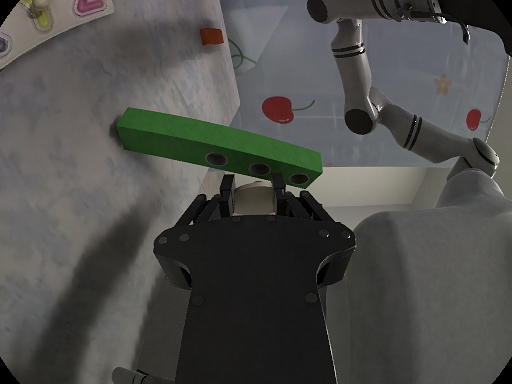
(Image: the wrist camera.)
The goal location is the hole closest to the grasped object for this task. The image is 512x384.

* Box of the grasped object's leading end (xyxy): [251, 179, 265, 186]
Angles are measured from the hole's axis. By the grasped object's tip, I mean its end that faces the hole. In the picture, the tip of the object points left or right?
left
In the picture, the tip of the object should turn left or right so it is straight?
right
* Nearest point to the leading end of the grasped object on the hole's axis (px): (258, 182)
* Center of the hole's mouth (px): (259, 169)
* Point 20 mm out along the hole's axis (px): (258, 192)
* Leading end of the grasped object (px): (258, 182)
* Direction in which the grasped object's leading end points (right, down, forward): [-0.03, -0.88, 0.47]
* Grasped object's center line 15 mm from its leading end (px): (259, 201)
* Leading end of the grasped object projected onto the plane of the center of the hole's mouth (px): (259, 169)
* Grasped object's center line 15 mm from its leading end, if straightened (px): (257, 201)
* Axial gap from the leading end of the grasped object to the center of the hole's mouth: 12.1 mm
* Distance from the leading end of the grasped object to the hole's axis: 0.2 mm
